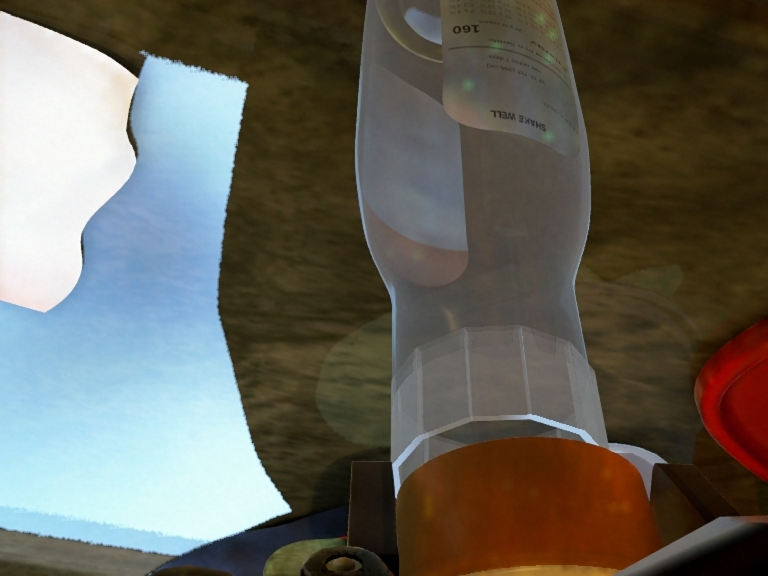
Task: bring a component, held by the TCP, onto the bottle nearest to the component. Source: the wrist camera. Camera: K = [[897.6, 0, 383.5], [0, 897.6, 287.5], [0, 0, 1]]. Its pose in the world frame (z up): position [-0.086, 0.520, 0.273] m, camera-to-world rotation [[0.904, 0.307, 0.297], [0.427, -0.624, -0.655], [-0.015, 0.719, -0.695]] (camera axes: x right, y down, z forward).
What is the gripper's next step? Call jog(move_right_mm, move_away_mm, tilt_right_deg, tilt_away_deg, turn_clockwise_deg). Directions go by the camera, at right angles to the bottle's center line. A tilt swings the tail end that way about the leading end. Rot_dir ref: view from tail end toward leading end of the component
jog(-3.0, -1.8, -1, -4, 0)
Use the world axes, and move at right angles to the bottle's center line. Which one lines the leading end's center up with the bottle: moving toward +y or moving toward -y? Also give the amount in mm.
0.2 mm -y
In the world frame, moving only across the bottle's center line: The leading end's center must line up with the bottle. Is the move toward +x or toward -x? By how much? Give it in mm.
3.5 mm -x
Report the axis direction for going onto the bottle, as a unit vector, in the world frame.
[0.00, 0.00, -1.00]
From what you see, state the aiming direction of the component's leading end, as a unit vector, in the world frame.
[-0.05, 0.06, -1.00]
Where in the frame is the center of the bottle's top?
(500, 478)
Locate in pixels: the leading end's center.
(518, 498)
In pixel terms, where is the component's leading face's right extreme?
(644, 489)
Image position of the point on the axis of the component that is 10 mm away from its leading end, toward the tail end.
(524, 550)
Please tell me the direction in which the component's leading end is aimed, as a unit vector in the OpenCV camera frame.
[-0.01, -0.77, 0.64]
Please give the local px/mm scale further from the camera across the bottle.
2.9
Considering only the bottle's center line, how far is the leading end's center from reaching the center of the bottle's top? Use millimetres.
3.5 mm
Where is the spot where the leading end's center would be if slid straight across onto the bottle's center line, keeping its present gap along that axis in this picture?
(501, 494)
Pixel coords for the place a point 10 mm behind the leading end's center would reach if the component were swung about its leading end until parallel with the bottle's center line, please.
(523, 548)
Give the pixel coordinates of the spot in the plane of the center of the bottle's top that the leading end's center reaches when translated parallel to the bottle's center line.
(517, 482)
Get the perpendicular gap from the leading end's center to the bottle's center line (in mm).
3.5
